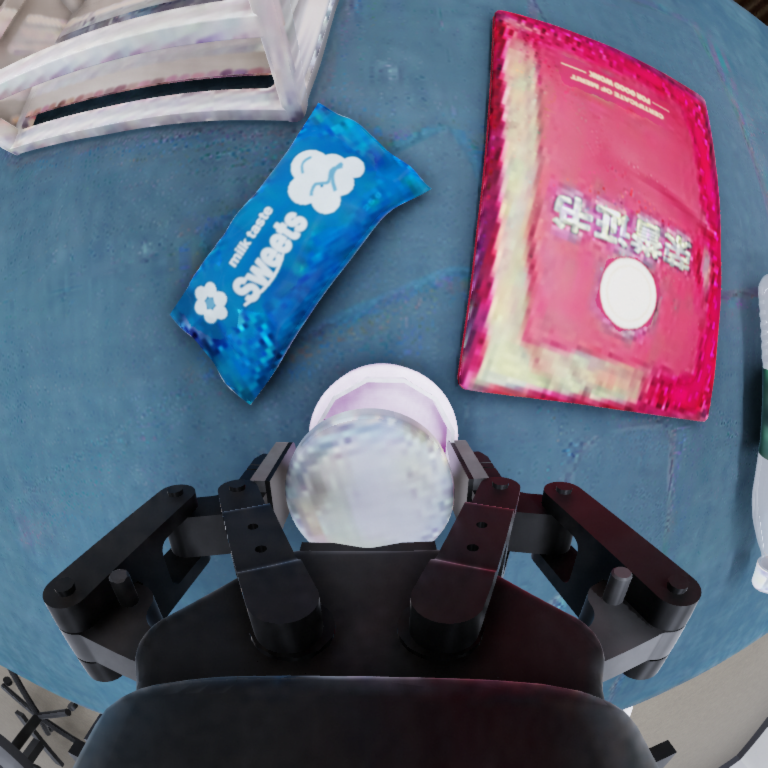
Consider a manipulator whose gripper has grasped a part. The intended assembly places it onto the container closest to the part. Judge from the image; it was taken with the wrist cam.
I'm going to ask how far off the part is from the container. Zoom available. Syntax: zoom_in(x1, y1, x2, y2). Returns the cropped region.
zoom_in(240, 300, 540, 600)
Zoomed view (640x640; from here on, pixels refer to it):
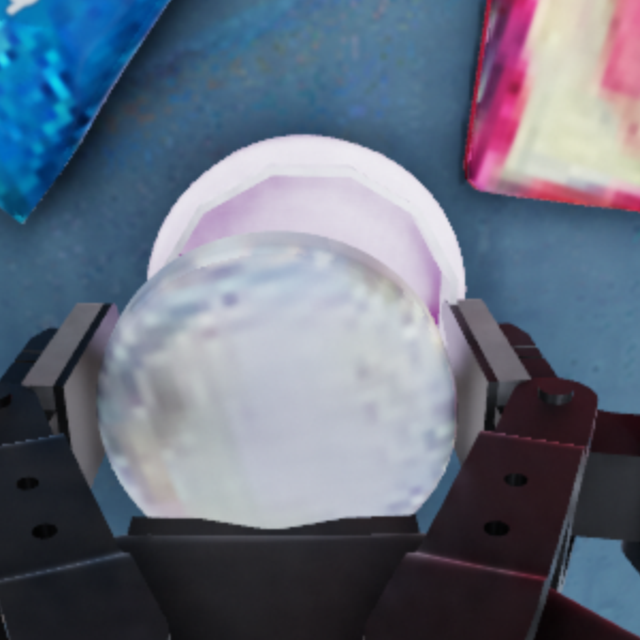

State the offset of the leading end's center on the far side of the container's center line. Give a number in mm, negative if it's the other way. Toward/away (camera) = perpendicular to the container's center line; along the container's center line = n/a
+12.4

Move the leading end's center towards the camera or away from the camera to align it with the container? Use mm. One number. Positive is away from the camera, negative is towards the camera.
-12.4

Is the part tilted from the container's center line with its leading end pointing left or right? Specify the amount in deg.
1 degree right

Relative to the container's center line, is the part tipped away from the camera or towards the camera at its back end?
Away

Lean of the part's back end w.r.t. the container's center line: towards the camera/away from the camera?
Away

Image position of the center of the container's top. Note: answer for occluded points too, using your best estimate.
(307, 317)

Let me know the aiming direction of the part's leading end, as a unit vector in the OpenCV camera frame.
[-0.03, -0.22, 0.97]

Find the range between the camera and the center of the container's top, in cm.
14.7 cm

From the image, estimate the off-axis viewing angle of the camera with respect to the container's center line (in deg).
16

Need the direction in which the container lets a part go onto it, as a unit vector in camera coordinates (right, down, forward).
[-0.04, -0.11, 0.99]

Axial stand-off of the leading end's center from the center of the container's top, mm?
5.5 mm

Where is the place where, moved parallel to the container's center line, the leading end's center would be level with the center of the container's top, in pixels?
(277, 386)

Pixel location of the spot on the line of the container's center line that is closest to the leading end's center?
(309, 326)

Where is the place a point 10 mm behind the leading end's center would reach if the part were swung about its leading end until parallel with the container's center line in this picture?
(278, 419)

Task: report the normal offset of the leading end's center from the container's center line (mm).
13.9
